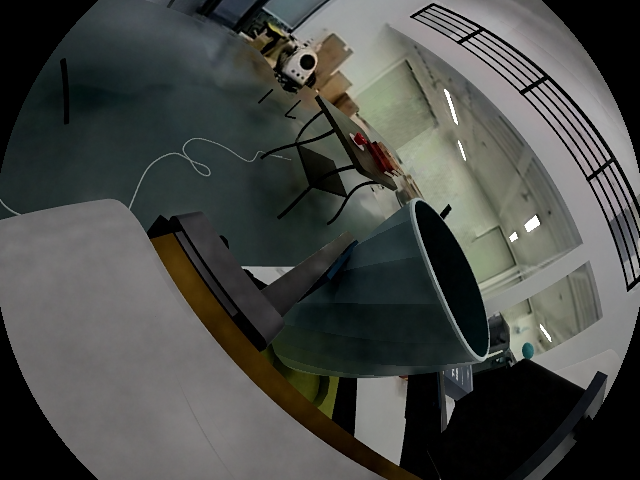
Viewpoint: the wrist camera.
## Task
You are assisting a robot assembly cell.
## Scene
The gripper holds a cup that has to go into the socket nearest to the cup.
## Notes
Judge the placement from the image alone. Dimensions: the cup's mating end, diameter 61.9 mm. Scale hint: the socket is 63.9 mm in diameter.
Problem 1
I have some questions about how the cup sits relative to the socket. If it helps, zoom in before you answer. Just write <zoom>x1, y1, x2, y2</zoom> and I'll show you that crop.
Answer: <zoom>190, 170, 490, 470</zoom>
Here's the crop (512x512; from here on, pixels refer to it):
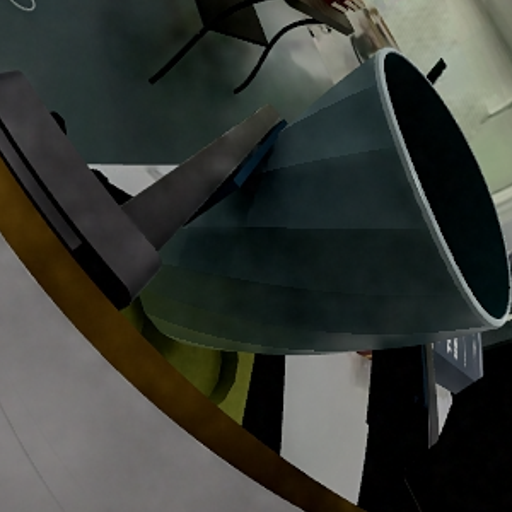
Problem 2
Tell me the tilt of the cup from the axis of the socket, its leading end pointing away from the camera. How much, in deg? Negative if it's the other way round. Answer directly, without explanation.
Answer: +6
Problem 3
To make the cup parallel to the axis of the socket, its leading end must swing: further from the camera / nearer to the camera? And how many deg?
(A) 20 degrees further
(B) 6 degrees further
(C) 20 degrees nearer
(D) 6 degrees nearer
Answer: D
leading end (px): (191, 284)
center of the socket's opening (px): (193, 354)
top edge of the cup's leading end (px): (182, 225)
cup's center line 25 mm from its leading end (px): (225, 274)
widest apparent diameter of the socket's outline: 124 px
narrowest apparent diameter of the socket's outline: 99 px
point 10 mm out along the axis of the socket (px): (207, 353)
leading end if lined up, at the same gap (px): (212, 353)
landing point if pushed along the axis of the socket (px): (173, 288)
